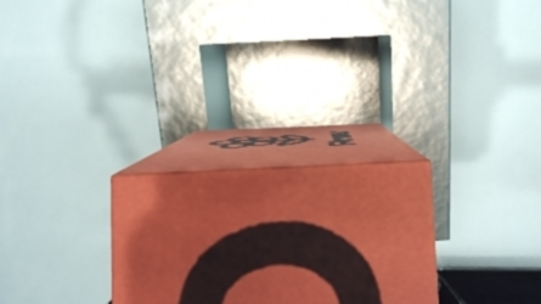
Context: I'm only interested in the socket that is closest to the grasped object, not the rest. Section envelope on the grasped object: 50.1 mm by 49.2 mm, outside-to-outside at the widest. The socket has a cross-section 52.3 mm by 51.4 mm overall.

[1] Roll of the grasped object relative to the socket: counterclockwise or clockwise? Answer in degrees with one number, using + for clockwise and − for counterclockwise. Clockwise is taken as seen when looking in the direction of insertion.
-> +1
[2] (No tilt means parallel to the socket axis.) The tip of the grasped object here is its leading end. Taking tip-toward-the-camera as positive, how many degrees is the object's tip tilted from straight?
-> -15 degrees
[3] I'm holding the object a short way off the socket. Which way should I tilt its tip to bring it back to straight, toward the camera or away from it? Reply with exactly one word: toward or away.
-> toward
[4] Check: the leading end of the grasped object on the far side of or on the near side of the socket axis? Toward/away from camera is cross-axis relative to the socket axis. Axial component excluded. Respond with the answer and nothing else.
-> Far side
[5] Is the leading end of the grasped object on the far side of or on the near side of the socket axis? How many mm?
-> Far side, 21.1 mm
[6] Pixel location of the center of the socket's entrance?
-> (300, 128)
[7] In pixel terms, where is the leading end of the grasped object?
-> (291, 220)
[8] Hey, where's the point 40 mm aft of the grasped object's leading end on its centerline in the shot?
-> (282, 295)
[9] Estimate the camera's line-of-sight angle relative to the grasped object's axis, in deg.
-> 18°
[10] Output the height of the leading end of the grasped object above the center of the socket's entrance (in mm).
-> 11.9 mm
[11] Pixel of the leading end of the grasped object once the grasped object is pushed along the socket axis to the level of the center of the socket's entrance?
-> (294, 196)
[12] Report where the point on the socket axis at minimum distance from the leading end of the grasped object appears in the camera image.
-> (298, 146)
